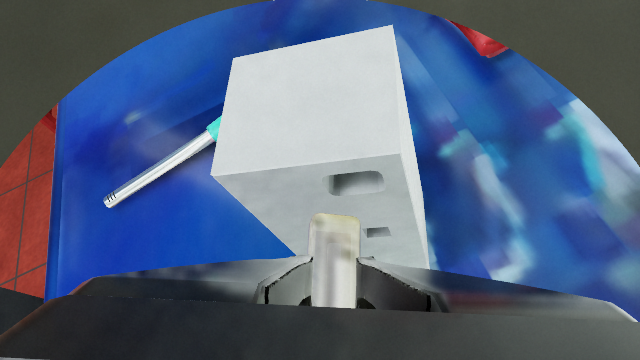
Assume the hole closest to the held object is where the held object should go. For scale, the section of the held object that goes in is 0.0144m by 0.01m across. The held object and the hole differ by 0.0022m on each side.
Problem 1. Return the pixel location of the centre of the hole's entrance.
[354, 184]
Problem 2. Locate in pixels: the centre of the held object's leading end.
[334, 217]
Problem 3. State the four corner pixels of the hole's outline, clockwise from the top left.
[318, 176], [380, 169], [387, 191], [331, 196]
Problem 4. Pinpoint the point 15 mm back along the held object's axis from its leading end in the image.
[332, 268]
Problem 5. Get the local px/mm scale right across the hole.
3.2
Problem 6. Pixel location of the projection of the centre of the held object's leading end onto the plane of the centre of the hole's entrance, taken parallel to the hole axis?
[335, 180]
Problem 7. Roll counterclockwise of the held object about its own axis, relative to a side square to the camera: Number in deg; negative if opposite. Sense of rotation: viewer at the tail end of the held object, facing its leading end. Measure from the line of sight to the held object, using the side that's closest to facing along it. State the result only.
-10
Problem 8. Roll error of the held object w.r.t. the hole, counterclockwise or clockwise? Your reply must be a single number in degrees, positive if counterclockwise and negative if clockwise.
-26
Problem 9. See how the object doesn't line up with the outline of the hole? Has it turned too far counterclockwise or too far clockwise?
clockwise
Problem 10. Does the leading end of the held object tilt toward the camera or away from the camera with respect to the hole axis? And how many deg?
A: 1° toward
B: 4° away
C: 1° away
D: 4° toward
D
